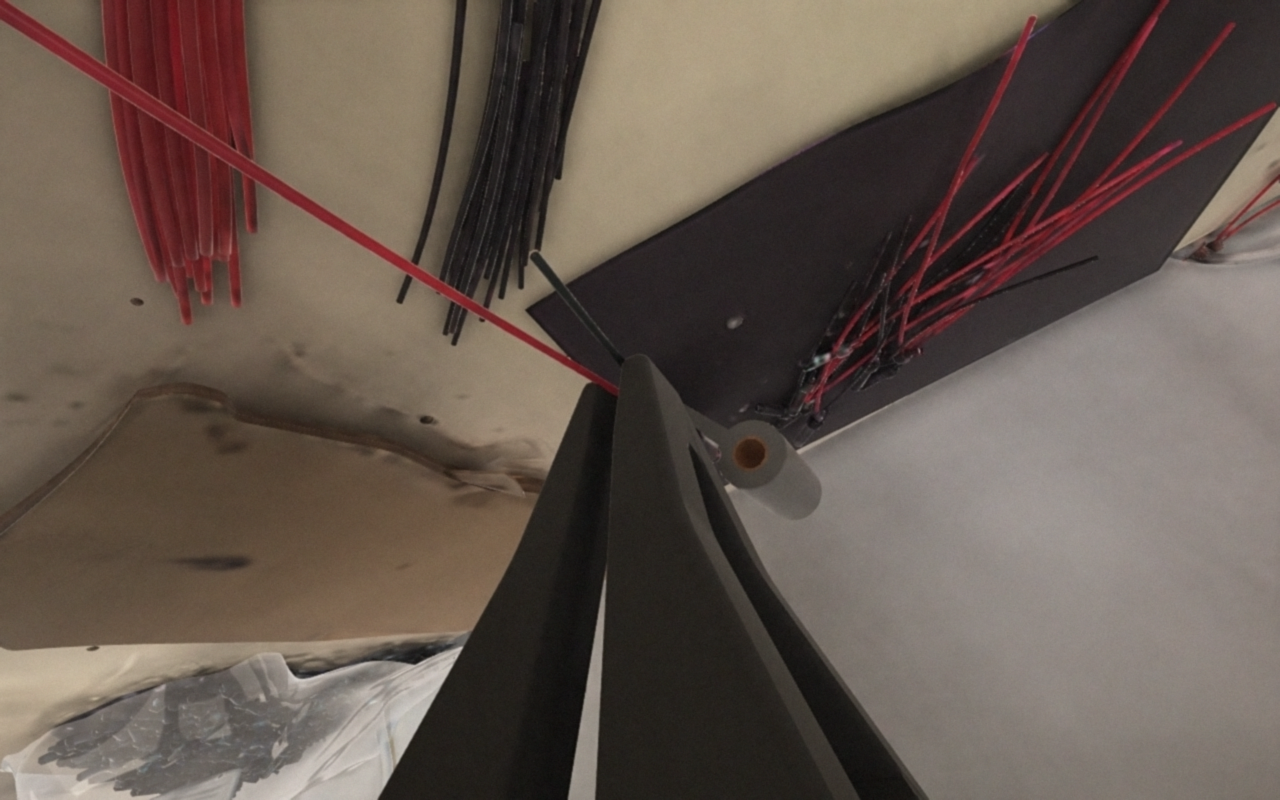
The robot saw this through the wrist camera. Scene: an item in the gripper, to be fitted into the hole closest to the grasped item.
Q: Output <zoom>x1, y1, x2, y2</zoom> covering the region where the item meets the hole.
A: <zoom>680, 410, 810, 540</zoom>
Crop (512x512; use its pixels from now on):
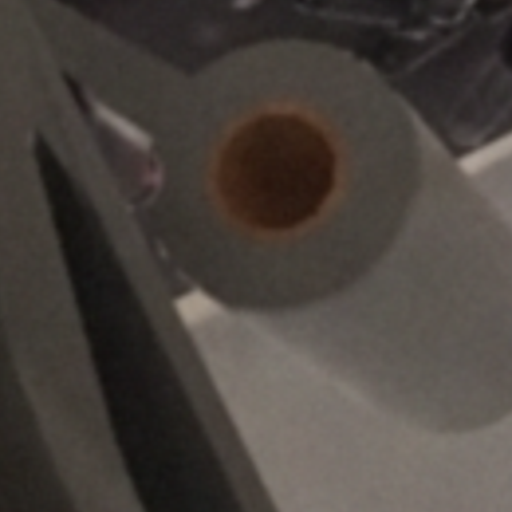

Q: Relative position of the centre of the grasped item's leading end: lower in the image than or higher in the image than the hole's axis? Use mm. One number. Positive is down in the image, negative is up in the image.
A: 3.2

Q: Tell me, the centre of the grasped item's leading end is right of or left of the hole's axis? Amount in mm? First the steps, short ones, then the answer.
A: Leading end at [136, 181], hole at [275, 171]
Gap along the axis ≈ 11.2 mm
Pushed straight in, it lands at [203, 233]
Its miss has a component of 76.8 px left
Scale that way ≈ 16.23 px/mm
Offset = 76.8 / 16.23 = 4.7 mm
So: 4.7 mm left

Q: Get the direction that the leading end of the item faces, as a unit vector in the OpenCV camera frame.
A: [0.49, 0.34, 0.80]

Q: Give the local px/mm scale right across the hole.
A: 16.4

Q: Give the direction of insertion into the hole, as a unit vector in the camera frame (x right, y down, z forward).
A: [0.47, 0.36, 0.81]
